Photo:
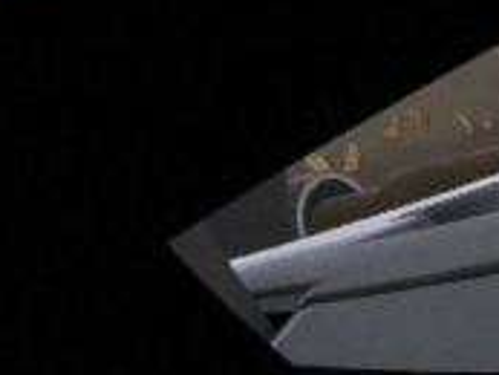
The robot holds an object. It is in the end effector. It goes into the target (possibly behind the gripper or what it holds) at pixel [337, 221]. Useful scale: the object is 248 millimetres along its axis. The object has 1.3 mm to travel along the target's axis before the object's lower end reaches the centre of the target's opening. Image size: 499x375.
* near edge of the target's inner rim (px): (305, 228)
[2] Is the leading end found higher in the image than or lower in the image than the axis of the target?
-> lower
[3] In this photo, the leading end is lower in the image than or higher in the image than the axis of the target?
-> lower
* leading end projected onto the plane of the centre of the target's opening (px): (331, 240)
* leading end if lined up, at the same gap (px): (342, 220)
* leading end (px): (336, 239)
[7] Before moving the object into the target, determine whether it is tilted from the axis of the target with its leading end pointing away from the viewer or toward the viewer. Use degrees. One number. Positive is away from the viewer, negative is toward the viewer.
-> -0.5
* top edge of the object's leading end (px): (328, 198)
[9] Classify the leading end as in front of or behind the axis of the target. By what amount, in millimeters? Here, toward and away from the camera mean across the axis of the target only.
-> 2.2 mm in front
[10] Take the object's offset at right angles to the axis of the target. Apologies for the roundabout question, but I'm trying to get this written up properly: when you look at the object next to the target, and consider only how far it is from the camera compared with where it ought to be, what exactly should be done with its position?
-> Move it farther from the camera
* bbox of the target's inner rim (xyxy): [304, 181, 368, 263]
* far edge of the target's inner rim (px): (367, 215)
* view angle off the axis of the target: 41.6 deg
